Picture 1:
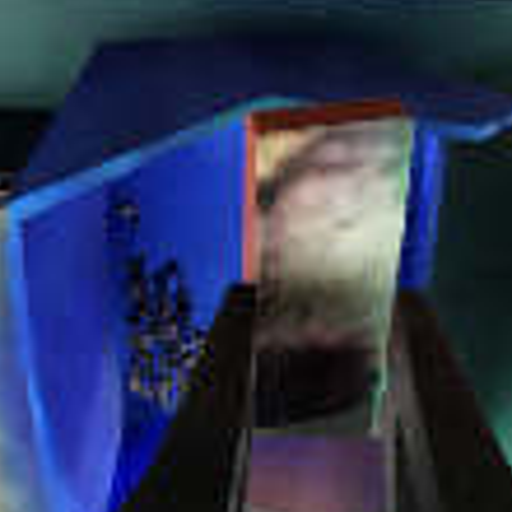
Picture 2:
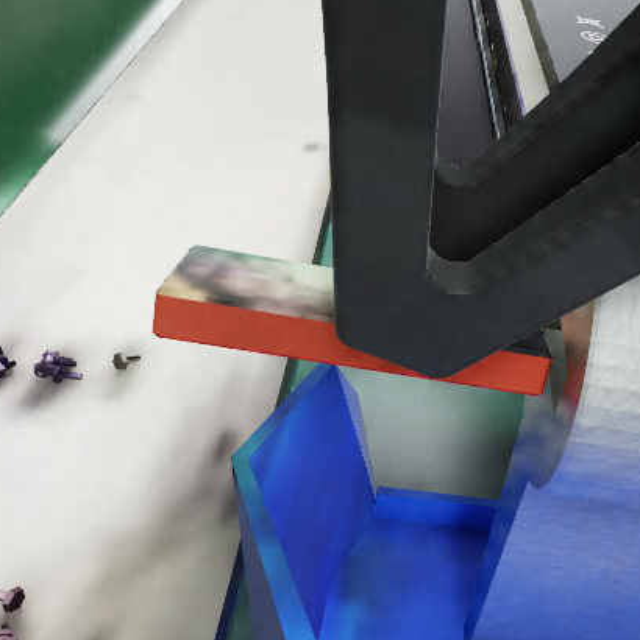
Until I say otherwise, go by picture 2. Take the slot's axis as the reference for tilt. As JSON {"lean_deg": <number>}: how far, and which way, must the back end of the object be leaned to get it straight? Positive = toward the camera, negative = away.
{"lean_deg": -2}

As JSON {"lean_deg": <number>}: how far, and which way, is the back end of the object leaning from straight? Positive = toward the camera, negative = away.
{"lean_deg": 2}

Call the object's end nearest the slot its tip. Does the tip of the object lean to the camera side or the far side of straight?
It leans to the far side, by 2°.
